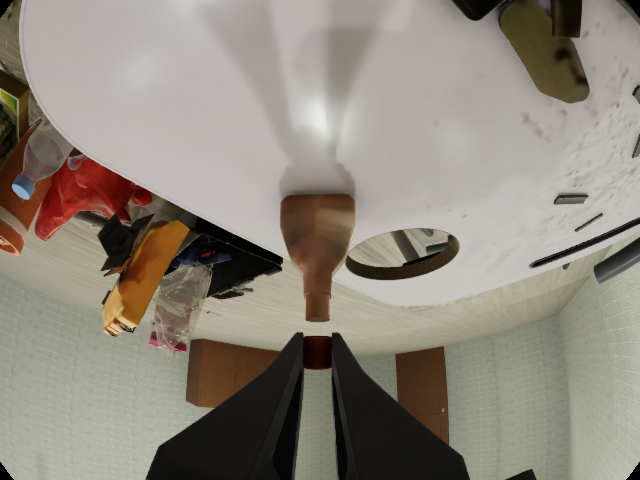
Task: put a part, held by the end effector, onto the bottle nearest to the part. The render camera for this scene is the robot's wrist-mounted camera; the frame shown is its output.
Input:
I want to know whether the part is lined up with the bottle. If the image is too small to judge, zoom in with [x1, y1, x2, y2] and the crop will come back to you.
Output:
[260, 300, 360, 400]
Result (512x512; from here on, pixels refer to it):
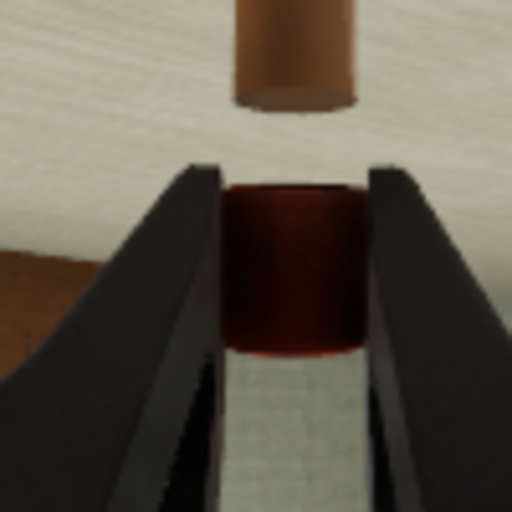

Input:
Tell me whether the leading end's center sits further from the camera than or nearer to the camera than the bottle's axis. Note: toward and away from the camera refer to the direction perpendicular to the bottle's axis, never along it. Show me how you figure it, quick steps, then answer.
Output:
Leading end at [295, 186], bottle at [295, 101]
Gap along the axis ≈ 4.9 mm
Pushed straight on, it lands at [295, 127]
Its miss has a component of 25.6 px further from the camera
Scale that way ≈ 2.62 px/mm
Offset = 25.6 / 2.62 = 9.8 mm
So: Further

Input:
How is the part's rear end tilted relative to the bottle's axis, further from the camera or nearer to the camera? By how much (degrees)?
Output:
Further, 12°
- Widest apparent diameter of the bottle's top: 125 px
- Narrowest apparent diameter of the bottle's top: 26 px
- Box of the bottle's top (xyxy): [232, 88, 357, 114]
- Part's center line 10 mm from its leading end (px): [294, 308]
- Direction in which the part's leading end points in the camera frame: [0.00, -0.95, 0.31]
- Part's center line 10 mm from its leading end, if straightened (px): [294, 309]
